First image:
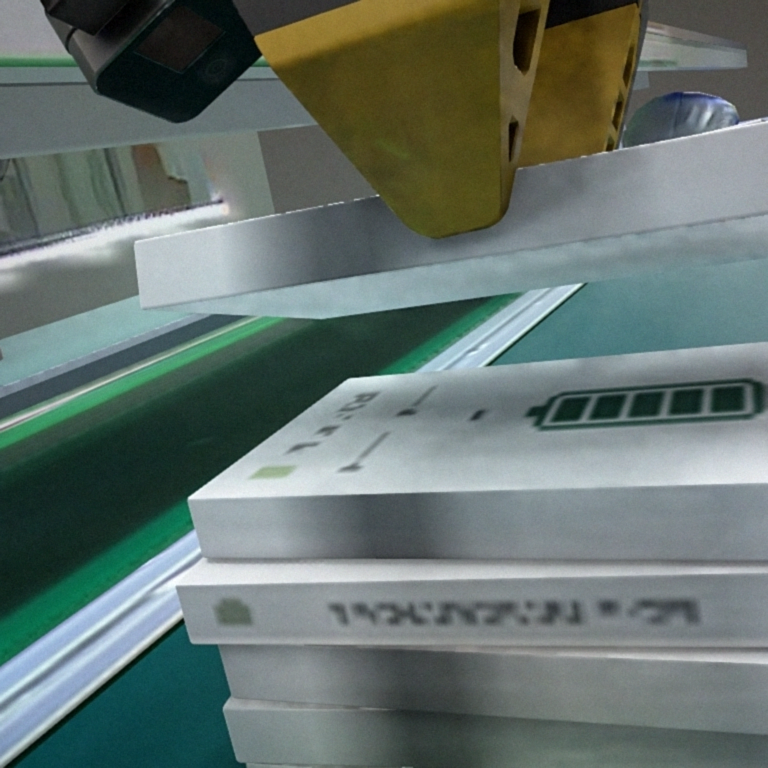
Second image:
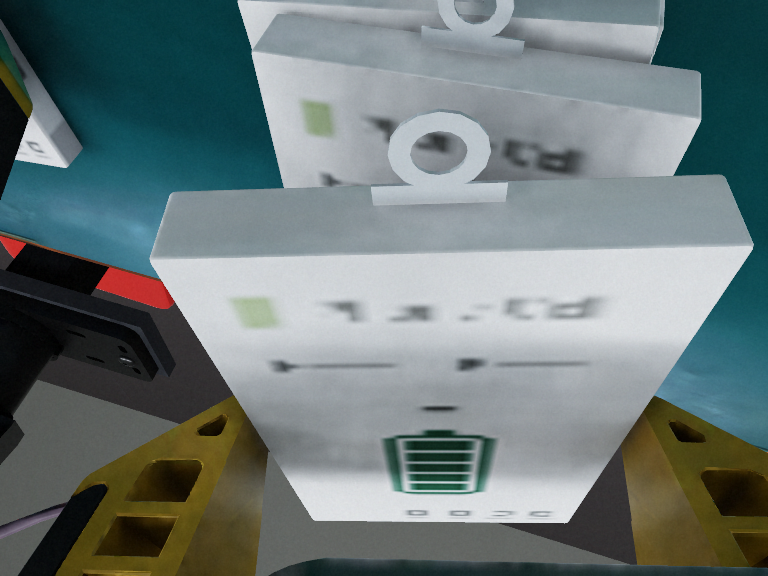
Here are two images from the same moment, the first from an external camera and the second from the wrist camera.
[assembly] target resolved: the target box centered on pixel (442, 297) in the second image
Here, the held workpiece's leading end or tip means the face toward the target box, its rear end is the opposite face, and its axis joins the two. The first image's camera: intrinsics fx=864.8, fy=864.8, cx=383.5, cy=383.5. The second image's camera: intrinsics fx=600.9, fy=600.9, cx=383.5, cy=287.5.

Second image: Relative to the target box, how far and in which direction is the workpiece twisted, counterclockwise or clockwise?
It's twisted 2° counterclockwise.
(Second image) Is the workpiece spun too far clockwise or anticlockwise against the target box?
anticlockwise
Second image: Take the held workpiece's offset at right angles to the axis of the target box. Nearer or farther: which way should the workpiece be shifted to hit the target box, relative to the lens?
Farther
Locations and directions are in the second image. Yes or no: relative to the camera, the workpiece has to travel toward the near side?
No
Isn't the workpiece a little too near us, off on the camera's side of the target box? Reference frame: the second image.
Yes
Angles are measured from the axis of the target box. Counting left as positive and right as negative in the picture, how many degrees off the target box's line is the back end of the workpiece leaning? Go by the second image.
-14°
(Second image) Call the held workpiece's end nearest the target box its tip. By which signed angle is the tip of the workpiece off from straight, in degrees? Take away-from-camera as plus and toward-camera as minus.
+2°
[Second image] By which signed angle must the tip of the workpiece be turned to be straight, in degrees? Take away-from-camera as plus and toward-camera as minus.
-2°
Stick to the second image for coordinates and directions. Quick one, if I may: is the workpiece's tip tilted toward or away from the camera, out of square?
Away
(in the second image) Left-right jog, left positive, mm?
5 mm
